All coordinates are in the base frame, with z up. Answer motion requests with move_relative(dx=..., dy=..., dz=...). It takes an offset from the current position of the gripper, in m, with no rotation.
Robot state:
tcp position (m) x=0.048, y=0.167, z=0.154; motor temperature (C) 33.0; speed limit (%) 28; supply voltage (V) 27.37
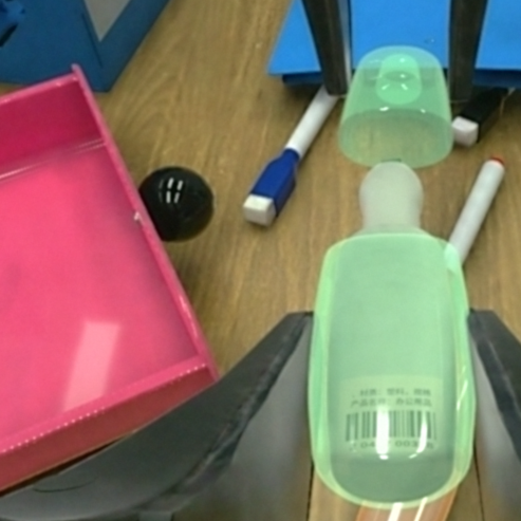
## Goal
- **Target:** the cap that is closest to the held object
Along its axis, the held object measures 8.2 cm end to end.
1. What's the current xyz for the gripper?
x=0.048, y=0.167, z=0.154

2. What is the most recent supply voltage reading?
27.37 V

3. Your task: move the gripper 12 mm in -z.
move_relative(dx=0.000, dy=0.000, dz=-0.012)
